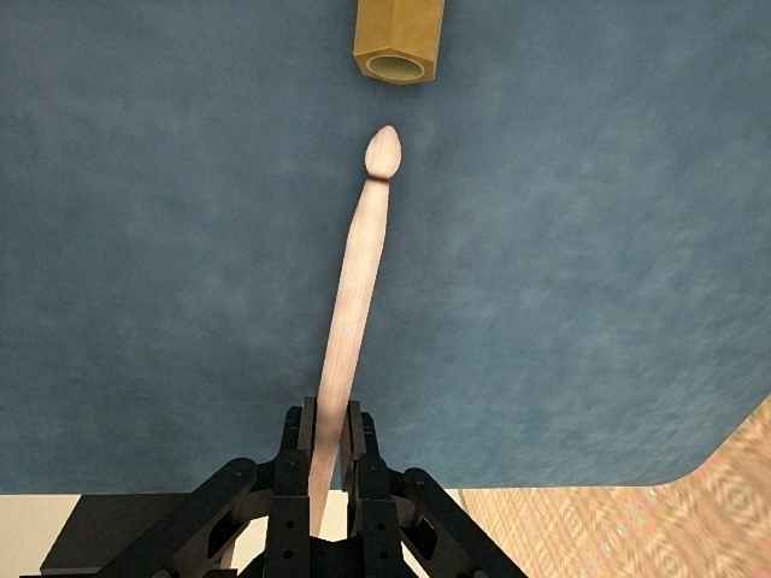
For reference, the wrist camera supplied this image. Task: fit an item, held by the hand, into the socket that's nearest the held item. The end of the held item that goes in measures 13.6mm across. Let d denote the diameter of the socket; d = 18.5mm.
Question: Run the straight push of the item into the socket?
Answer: Not yet. Swing the item's tail end 5° right and 10° towards the camera, pivoting on its leading end. Move the item 7.6 mm towards the camera. Then guide it straight in.
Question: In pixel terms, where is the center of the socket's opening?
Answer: [395, 68]
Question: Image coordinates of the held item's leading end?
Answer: [389, 125]
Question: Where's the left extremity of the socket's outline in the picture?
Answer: [368, 64]
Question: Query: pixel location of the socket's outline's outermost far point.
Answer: [394, 78]
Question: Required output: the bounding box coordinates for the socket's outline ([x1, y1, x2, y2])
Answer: [369, 56, 422, 79]
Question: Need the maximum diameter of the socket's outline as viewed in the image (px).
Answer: 53 px
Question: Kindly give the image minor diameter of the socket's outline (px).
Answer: 22 px
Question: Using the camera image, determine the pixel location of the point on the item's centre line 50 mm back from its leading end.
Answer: [364, 252]
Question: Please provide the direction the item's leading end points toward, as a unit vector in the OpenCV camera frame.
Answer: [0.21, -0.92, -0.33]
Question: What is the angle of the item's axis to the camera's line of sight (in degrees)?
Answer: 86°
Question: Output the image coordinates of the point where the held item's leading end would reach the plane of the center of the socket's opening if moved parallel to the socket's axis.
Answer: [395, 77]
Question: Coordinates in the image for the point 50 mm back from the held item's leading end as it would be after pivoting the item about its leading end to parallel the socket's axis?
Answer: [374, 257]
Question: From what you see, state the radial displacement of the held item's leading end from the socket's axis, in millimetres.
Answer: 7.6 mm
